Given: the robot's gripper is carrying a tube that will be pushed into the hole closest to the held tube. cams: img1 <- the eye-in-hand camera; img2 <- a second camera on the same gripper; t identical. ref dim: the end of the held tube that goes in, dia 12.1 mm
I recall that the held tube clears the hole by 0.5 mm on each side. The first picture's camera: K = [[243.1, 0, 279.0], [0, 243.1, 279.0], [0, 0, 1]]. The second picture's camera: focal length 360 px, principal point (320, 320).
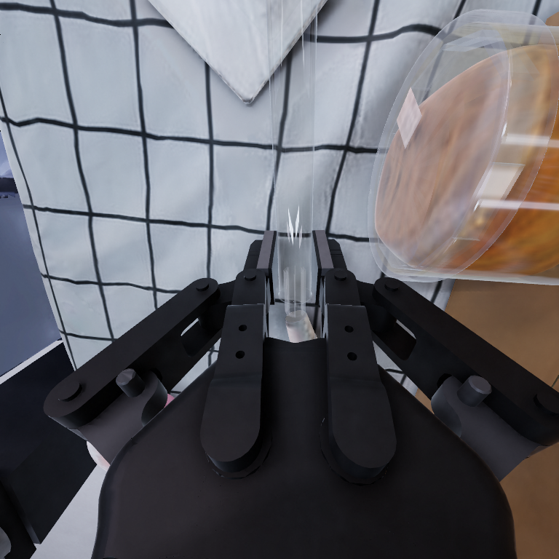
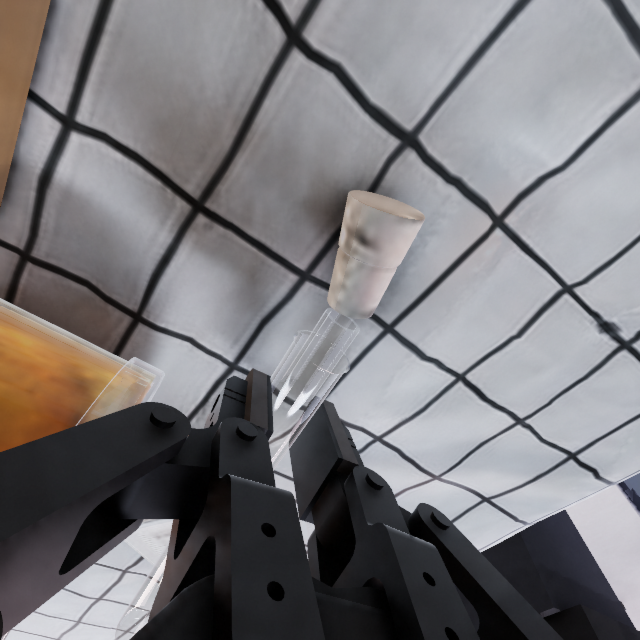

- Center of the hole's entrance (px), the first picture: (295, 316)
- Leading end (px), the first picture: (295, 311)
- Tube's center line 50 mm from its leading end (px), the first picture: (294, 235)
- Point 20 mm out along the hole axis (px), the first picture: (286, 289)
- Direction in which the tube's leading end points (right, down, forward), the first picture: [0.04, 0.88, 0.46]
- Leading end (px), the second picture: (343, 320)
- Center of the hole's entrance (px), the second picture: (349, 306)
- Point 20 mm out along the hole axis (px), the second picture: (331, 356)
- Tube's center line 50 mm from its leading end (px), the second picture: (269, 429)
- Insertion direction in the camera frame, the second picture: [0.26, -0.82, -0.50]
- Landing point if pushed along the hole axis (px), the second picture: (347, 308)
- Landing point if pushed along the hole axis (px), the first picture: (297, 317)
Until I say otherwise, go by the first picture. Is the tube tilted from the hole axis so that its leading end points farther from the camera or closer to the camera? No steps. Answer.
Farther
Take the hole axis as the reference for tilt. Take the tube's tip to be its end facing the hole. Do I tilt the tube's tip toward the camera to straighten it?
Yes.
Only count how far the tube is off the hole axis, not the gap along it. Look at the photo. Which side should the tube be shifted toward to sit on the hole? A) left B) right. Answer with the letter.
A
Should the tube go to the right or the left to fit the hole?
It should go to the left.
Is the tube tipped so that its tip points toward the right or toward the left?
Its tip points toward the left.
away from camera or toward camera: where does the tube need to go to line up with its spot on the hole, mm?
away from camera, 1.9 mm
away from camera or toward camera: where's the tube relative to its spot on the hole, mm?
toward camera, 1.9 mm
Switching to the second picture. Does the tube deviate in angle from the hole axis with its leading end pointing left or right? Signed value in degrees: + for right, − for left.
+13
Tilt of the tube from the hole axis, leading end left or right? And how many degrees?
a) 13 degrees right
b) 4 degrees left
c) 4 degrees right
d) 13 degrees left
a
